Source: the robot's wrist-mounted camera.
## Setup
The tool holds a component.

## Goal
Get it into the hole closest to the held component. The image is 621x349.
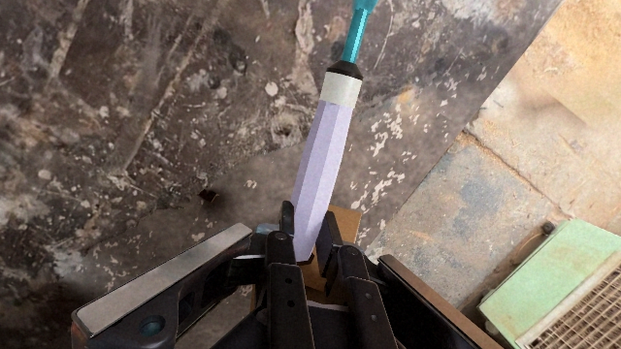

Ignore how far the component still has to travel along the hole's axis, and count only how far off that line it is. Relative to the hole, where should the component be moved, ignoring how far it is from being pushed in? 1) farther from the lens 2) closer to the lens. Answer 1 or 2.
1
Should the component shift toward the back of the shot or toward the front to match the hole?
Toward the back
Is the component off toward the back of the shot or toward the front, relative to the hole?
Toward the front
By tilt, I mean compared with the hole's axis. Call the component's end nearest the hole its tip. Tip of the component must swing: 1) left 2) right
2
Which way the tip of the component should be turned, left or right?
It should be turned to the right.
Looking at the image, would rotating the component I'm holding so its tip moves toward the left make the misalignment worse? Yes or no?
Yes
